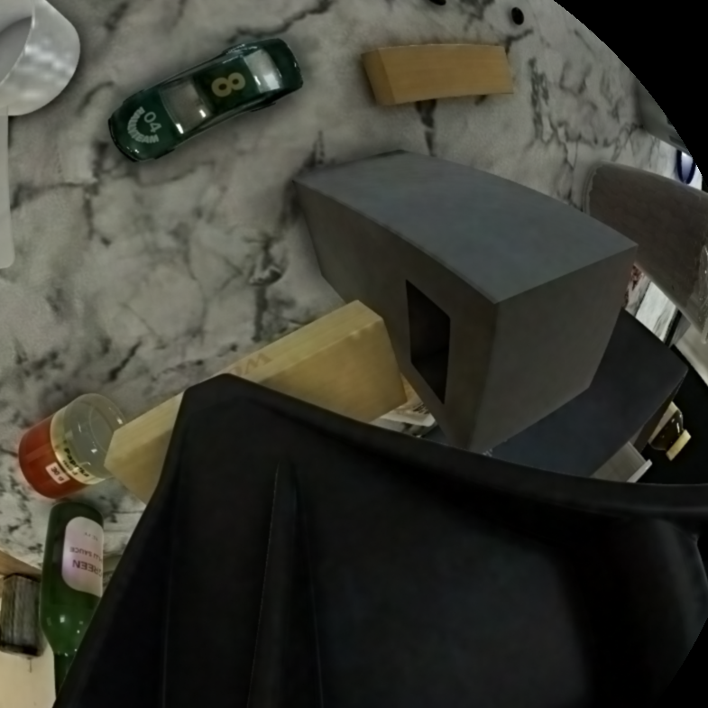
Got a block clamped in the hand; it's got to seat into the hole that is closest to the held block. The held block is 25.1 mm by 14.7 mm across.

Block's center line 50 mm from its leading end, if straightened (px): (199, 426)
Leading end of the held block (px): (384, 350)
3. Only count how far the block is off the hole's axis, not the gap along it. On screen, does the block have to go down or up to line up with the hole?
Down
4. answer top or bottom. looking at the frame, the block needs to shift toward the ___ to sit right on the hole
bottom
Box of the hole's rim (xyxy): [405, 278, 450, 405]
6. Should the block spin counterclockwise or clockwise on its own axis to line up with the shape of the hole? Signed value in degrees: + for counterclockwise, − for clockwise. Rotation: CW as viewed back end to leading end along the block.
-13
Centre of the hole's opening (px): (427, 344)
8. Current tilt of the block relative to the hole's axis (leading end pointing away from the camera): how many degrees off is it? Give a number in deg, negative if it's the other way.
-3
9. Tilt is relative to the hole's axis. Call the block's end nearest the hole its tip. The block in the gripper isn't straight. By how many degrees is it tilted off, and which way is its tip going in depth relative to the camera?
3°, tip toward the camera
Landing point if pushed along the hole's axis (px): (418, 336)
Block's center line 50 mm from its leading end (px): (208, 440)
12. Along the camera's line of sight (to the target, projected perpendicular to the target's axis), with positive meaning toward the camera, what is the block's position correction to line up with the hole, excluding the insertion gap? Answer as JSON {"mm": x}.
{"mm": 3.7}
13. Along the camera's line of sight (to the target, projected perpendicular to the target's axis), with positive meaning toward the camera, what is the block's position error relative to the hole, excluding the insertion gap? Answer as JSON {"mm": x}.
{"mm": -3.7}
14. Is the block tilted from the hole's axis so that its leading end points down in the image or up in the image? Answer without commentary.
Up
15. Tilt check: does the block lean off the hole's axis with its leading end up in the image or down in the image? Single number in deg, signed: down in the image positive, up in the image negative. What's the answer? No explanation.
-5
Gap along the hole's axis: 10.0 mm
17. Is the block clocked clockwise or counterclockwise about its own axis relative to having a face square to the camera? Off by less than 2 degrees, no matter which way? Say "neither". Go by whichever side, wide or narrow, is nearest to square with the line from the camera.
Clockwise
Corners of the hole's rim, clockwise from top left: (405, 278), (450, 317), (443, 405), (410, 362)
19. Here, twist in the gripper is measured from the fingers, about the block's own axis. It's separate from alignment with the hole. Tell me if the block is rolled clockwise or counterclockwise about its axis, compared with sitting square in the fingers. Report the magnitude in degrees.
Counterclockwise, 12 degrees
